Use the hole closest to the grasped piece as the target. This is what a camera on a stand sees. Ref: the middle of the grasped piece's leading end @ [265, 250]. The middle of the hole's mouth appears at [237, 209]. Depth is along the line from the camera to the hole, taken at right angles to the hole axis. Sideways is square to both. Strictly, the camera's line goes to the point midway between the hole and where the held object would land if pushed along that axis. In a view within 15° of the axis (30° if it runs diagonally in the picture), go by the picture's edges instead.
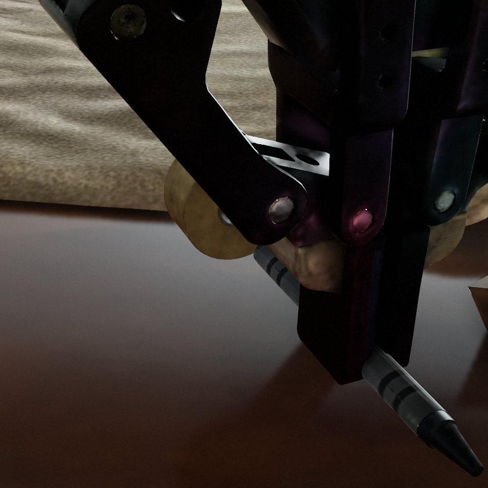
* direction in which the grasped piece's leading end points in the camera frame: [-0.42, -0.43, 0.80]
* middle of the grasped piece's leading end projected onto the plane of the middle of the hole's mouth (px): [229, 212]
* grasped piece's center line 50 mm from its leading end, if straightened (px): [353, 345]
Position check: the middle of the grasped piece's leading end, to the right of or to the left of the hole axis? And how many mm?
left, 2 mm
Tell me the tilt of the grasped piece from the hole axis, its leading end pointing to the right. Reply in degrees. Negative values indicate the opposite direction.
-0.5
